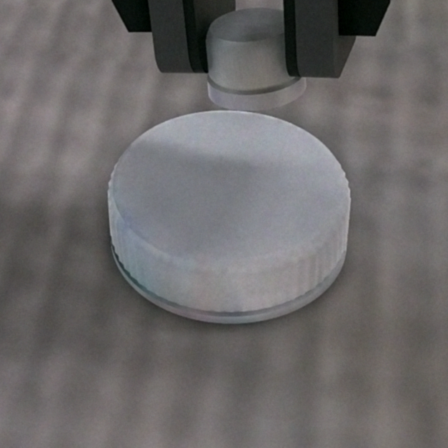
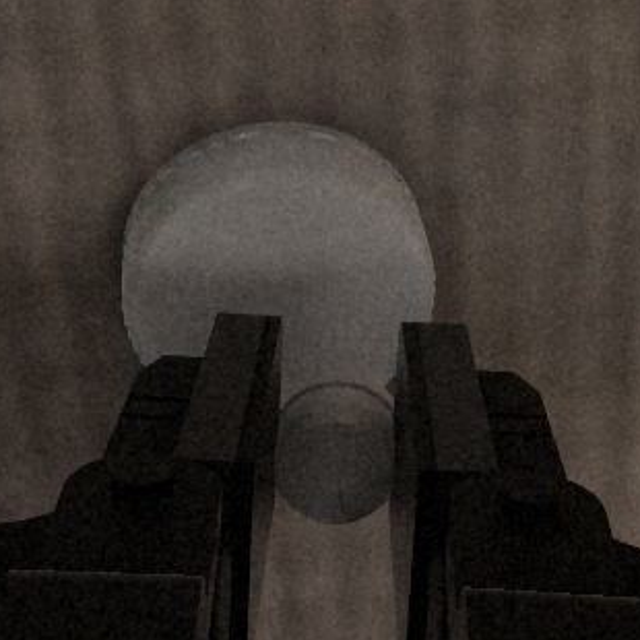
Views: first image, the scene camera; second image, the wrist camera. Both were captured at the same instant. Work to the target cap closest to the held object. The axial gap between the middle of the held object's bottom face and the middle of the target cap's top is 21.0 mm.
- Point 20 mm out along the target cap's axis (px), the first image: [230, 82]
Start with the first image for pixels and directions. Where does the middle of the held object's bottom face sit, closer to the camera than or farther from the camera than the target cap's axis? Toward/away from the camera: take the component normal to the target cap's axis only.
Closer
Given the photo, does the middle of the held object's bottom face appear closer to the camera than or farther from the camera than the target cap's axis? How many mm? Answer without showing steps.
Closer, 2.7 mm
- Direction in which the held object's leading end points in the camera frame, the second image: [0.01, -0.30, 0.95]
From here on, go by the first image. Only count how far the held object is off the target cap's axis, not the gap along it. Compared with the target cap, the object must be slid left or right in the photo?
Left
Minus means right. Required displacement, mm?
4.0 mm
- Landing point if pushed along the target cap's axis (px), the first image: [252, 193]
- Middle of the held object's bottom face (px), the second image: [337, 428]
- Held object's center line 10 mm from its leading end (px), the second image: [334, 473]
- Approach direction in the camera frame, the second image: [-0.14, -0.47, 0.87]
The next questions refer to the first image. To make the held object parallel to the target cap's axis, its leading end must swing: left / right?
Left
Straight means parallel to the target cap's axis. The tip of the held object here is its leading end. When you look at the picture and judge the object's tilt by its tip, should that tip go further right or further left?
The tip should go further left.
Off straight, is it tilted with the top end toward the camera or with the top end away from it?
Top away
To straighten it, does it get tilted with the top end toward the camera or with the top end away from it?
Top toward
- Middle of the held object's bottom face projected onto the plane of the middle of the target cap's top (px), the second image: [317, 320]
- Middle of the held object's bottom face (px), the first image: [257, 89]
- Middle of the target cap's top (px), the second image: [282, 308]
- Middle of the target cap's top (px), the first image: [227, 181]
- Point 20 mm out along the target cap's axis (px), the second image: [297, 410]
